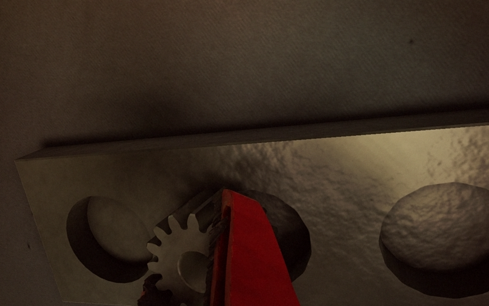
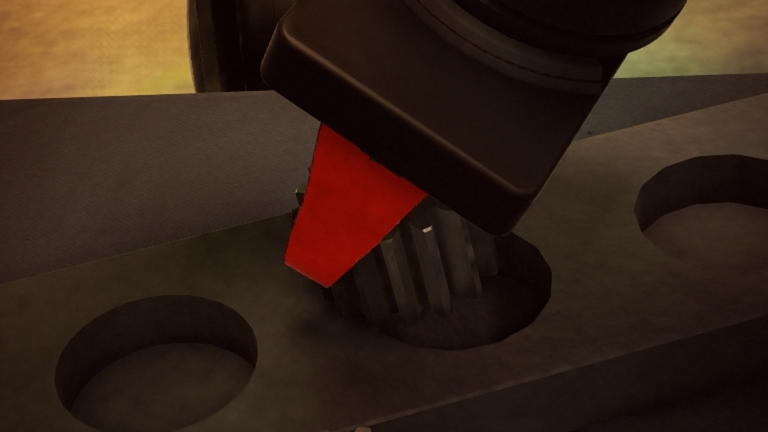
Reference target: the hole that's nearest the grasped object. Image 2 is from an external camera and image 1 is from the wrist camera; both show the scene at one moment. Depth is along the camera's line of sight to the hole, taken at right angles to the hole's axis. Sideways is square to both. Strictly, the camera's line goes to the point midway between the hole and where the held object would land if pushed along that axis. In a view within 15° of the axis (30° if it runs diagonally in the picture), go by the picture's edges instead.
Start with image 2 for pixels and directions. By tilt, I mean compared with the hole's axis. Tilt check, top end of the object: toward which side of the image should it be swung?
Right

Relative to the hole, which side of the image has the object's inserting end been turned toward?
Right

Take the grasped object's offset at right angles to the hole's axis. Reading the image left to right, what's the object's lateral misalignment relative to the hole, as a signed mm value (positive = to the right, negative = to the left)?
-9.4 mm

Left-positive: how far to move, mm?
-9.4 mm

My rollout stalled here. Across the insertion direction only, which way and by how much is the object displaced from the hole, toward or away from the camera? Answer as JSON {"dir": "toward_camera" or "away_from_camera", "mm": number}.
{"dir": "away_from_camera", "mm": 2.4}
